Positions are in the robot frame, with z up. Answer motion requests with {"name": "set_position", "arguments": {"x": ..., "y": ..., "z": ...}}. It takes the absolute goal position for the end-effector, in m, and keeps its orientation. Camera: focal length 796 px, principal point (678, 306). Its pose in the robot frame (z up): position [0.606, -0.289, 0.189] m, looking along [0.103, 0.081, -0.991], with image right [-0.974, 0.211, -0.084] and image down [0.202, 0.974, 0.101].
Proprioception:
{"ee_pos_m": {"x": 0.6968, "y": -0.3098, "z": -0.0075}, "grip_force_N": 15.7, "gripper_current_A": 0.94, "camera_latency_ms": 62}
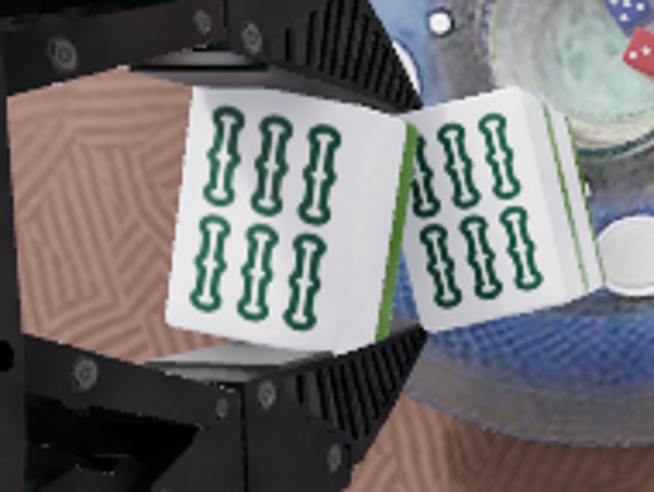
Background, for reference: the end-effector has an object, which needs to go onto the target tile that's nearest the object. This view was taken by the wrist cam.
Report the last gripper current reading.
0.94 A
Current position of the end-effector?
{"x": 0.6968, "y": -0.3098, "z": -0.0075}
